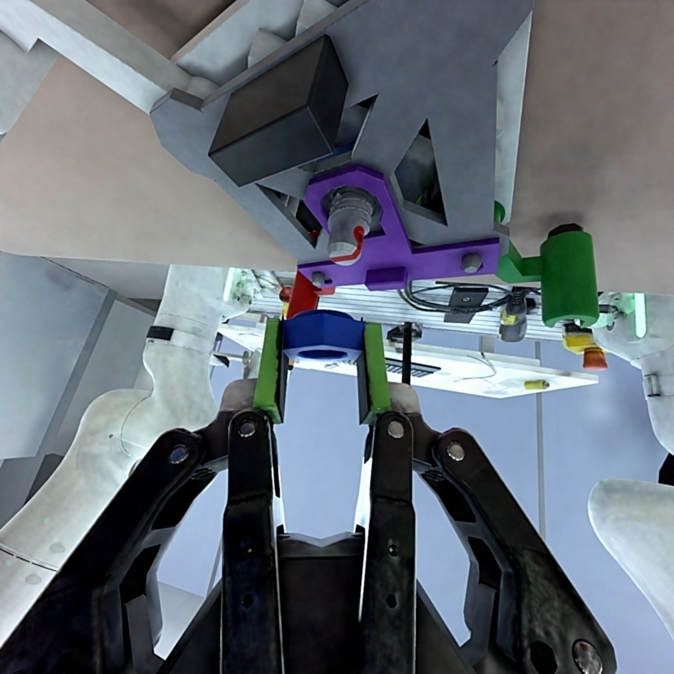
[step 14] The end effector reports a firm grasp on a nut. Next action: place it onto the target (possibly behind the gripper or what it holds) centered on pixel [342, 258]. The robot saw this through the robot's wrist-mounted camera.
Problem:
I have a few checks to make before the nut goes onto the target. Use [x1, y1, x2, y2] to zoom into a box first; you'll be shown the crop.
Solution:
[240, 220, 400, 380]
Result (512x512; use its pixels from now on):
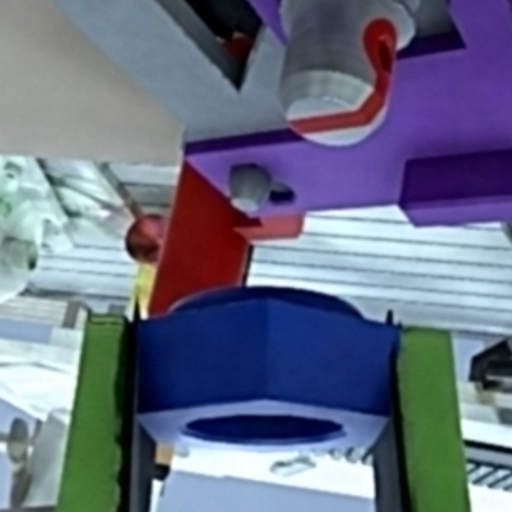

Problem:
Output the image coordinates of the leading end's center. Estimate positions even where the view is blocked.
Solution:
[266, 317]

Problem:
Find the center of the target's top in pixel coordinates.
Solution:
[327, 123]

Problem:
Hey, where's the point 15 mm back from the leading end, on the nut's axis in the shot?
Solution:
[264, 424]

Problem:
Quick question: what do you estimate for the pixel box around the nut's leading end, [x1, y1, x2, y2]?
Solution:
[163, 281, 367, 345]

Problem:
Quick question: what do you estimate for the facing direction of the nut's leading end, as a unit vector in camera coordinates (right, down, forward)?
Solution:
[0.00, -0.97, 0.25]

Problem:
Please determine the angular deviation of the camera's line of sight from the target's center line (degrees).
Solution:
58.6°

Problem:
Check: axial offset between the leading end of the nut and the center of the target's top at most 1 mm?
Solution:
No

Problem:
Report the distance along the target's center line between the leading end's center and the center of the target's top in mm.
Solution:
29 mm

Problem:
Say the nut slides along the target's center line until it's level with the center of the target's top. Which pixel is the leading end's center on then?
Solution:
[303, 129]

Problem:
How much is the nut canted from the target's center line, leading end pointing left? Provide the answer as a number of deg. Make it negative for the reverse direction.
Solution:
10.0

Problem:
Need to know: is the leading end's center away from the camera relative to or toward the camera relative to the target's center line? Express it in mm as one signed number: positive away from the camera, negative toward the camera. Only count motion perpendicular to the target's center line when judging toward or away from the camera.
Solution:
3

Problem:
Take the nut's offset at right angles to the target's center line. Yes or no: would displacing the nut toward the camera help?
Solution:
Yes
